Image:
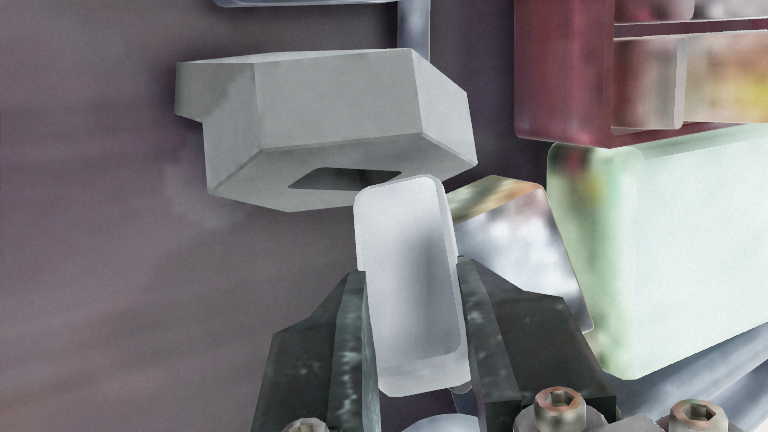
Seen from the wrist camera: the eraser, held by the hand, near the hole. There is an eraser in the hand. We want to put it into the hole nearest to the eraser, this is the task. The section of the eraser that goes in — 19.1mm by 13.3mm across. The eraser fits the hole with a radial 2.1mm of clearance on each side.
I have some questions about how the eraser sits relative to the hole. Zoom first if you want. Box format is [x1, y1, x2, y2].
[180, 2, 610, 432]
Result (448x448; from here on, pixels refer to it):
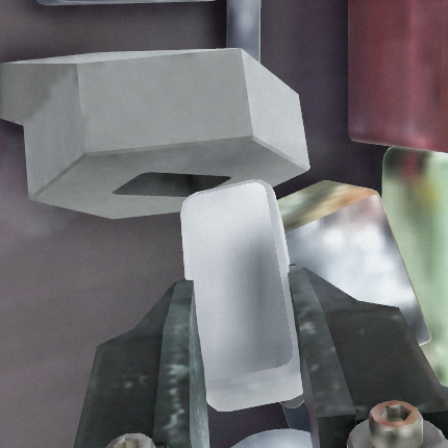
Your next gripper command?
Tilt the eraser's rear end 23.0° away from the camera, pivoting on its leading end. Roll it 43.2° clockwise, as seen from its rear end. Move the eraser 12.3 mm left and 15.4 mm away from the camera. Then slide it straight in.
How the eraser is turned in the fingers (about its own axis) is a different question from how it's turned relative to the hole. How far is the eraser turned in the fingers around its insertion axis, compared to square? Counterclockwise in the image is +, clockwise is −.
7.7°
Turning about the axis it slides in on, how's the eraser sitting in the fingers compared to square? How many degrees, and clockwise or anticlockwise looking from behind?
7.7 degrees anticlockwise
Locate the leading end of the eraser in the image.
x=230, y=201
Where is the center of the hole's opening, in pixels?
x=171, y=185
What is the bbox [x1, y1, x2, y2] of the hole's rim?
[108, 171, 235, 197]
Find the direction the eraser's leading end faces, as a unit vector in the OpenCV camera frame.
[-0.09, -0.82, 0.57]
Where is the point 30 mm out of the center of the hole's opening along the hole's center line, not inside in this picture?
x=186, y=316
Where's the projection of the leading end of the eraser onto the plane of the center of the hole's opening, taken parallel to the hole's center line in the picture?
x=225, y=159
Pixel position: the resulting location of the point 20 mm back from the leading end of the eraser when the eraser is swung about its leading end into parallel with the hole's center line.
x=243, y=298
